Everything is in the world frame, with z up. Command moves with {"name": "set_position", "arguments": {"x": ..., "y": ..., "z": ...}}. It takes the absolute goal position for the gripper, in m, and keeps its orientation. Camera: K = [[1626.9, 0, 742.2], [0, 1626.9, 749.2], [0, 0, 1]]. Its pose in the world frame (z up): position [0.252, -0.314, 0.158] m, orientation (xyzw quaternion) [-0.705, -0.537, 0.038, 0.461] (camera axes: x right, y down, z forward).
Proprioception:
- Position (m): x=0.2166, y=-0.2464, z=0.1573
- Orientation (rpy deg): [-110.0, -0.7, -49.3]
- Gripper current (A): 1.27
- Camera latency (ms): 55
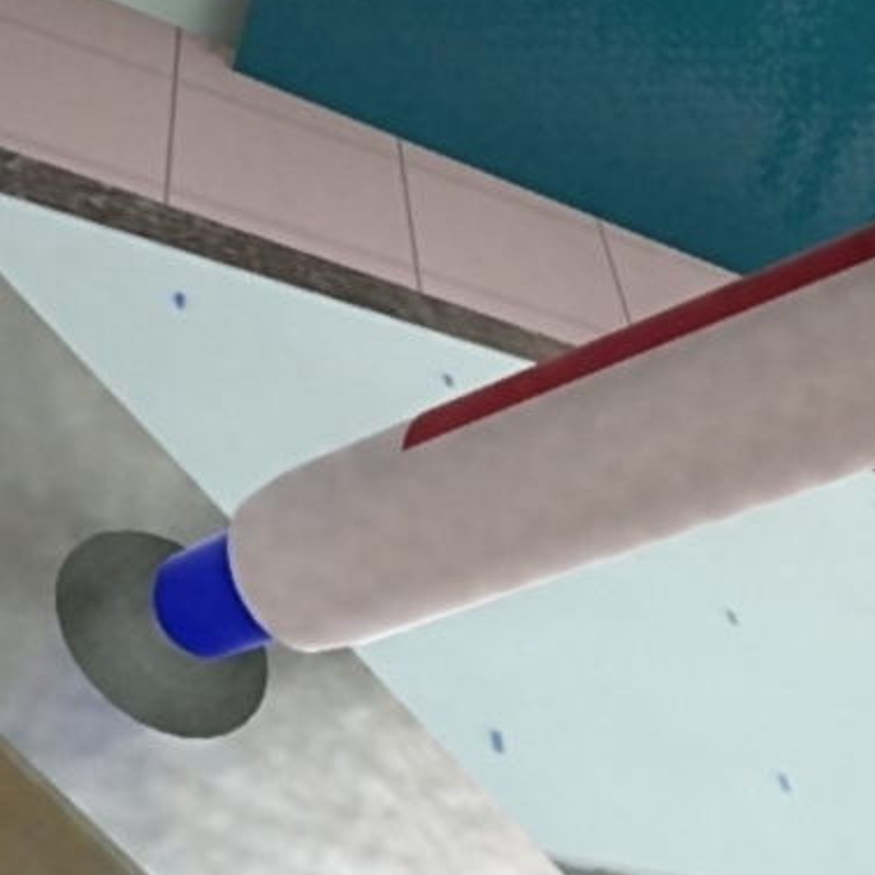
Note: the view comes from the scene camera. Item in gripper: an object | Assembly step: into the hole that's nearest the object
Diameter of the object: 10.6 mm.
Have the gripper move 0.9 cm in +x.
{"name": "set_position", "arguments": {"x": 0.2256, "y": -0.2464, "z": 0.1573}}
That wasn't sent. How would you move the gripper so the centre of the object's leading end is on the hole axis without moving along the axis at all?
{"name": "set_position", "arguments": {"x": 0.2179, "y": -0.2474, "z": 0.1572}}
